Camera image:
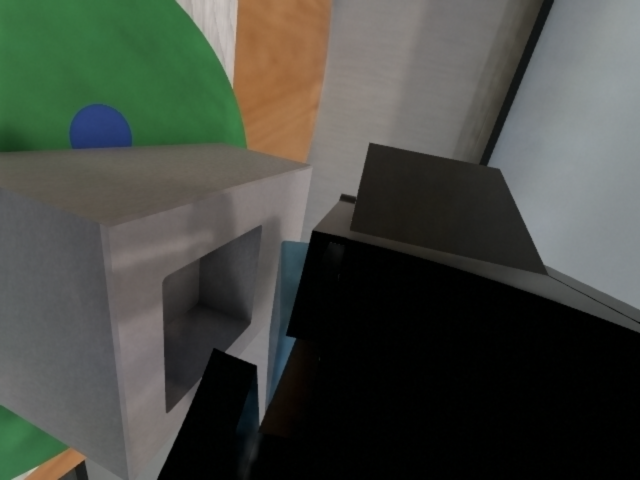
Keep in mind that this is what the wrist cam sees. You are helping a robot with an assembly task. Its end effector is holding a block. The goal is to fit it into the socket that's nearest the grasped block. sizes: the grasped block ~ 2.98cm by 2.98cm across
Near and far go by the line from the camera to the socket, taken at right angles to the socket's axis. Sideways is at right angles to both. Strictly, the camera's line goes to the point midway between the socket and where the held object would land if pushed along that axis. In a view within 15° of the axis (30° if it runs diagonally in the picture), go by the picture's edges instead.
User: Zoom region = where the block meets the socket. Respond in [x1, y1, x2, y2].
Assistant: [70, 150, 380, 460]
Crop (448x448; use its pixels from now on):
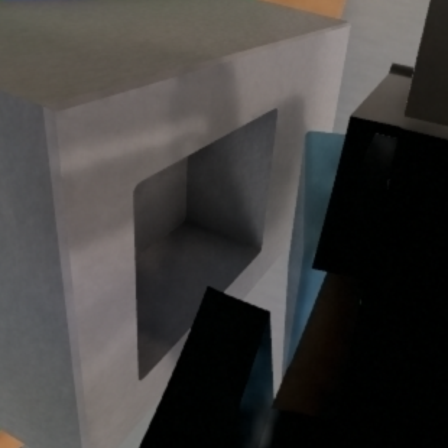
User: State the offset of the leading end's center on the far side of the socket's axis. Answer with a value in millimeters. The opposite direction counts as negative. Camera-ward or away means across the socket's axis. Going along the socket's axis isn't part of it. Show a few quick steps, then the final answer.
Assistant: Leading end at [293, 258], socket at [216, 228]
Gap along the axis ≈ 11.7 mm
Pushed straight in, it lands at [228, 231]
Its miss has a component of 11.6 px away from the camera
Scale that way ≈ 2.84 px/mm
Offset = 11.6 / 2.84 = 4.1 mm
Answer: 4.1
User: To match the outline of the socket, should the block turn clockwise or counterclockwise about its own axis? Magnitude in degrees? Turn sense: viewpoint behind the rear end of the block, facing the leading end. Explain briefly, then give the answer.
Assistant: Across its leading end, its midline runs from [284, 325] to [305, 176]
Matched to the socket, that would run from [284, 328] to [305, 173]
So it's rolled about 3° counterclockwise
Answer: Clockwise, 3 deg
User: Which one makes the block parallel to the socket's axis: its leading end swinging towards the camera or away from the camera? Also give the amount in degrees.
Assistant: Away, 19 deg
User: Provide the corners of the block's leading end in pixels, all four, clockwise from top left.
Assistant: [305, 127], [304, 253], [278, 418], [288, 260]
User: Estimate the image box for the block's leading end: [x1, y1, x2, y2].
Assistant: [278, 127, 305, 418]
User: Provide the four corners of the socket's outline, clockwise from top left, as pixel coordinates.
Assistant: [132, 185], [278, 106], [261, 251], [138, 384]
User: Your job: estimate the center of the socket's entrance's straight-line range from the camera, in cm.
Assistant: 7.0 cm
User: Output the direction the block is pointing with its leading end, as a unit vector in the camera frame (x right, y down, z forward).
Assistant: [-0.98, -0.11, -0.18]
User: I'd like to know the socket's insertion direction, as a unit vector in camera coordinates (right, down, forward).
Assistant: [-0.93, -0.29, 0.23]
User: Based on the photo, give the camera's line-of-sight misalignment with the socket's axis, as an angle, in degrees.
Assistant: 64 deg
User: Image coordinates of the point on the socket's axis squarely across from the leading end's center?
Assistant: [285, 256]
